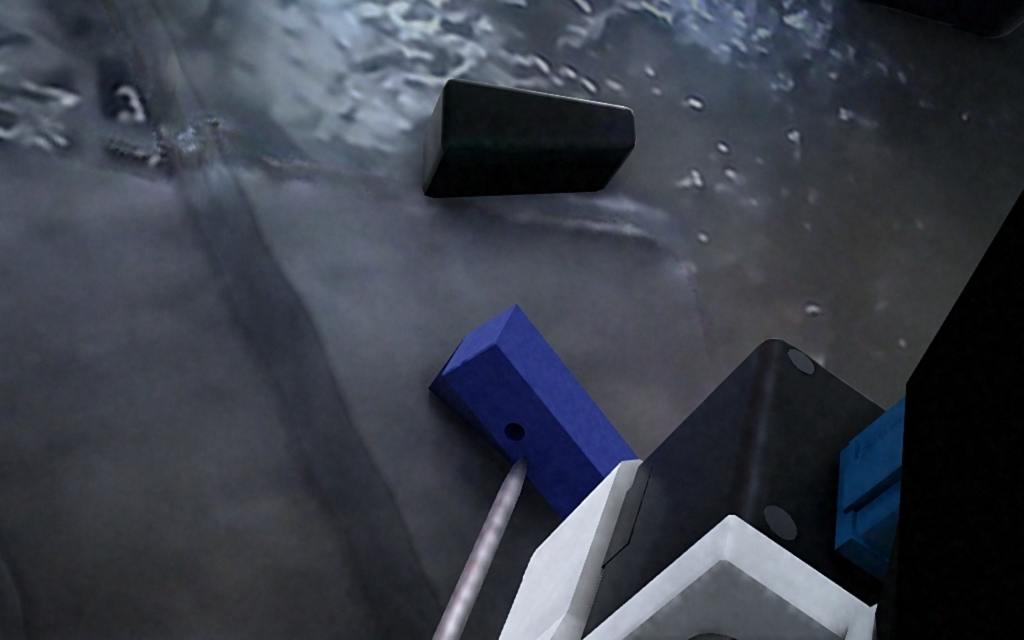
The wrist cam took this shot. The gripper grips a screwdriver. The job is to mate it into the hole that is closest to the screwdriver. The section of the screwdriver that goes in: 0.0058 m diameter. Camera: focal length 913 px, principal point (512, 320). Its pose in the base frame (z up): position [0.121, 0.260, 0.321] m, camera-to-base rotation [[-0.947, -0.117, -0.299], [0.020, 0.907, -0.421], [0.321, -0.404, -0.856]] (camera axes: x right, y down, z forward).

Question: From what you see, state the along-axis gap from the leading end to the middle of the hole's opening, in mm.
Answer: 10.1
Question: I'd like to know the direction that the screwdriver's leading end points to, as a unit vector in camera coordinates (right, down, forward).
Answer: [0.25, -0.43, 0.87]
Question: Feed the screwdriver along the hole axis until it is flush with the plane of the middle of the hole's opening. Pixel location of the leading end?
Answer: (532, 438)
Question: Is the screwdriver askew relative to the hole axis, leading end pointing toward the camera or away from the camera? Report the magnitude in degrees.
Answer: 1 degree away
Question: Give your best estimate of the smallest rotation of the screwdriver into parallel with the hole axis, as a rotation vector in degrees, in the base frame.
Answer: [-1, 0, 1]
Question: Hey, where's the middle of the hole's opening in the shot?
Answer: (514, 432)
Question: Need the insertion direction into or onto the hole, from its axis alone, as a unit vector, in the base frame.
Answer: [-0.44, -0.76, -0.48]
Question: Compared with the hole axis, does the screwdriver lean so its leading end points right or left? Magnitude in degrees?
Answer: 1 degree right
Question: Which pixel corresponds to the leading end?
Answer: (524, 457)
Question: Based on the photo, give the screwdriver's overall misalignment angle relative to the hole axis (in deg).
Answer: 1
